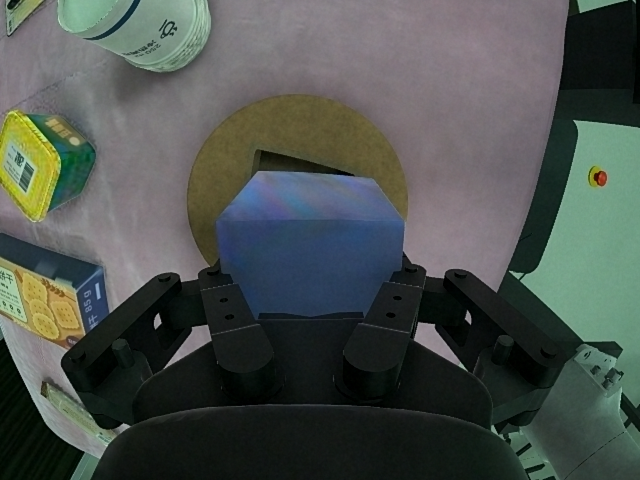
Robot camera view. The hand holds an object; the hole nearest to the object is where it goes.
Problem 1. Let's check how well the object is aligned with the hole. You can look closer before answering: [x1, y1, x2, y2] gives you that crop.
[180, 90, 450, 360]
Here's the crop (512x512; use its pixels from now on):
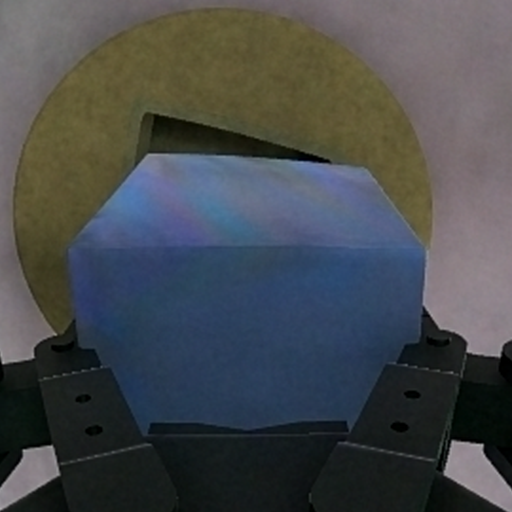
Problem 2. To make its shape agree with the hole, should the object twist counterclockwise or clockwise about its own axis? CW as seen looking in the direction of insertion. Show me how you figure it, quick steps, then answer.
Across its leading end, its midline runs from (147, 264) to (362, 272)
Matched to the hole, that would run from (149, 244) to (358, 291)
So it's rolled about 11° counterclockwise
=> Clockwise
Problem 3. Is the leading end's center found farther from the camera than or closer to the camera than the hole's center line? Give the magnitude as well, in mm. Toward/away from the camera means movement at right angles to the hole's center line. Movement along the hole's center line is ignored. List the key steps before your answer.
Leading end at (255, 268), hole at (218, 230)
Gap along the axis ≈ 31.7 mm
Pushed straight in, it lands at (255, 240)
Its miss has a component of 5.2 px farther from the camera
Scale that way ≈ 2.61 px/mm
Offset = 5.2 / 2.61 = 2.0 mm
=> Farther, 2.0 mm
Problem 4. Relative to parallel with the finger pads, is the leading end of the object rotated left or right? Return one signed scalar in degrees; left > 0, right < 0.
0
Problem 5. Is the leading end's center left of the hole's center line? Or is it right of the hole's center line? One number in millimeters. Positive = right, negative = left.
14.2
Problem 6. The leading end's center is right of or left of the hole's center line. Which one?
Right
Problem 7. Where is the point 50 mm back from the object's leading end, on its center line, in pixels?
(255, 340)
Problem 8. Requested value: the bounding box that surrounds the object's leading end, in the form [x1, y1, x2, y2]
[146, 152, 373, 369]
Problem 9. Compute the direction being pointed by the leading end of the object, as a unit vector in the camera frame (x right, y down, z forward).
[-0.01, -0.37, 0.93]
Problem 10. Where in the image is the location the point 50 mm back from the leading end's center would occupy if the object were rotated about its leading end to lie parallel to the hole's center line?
(255, 336)
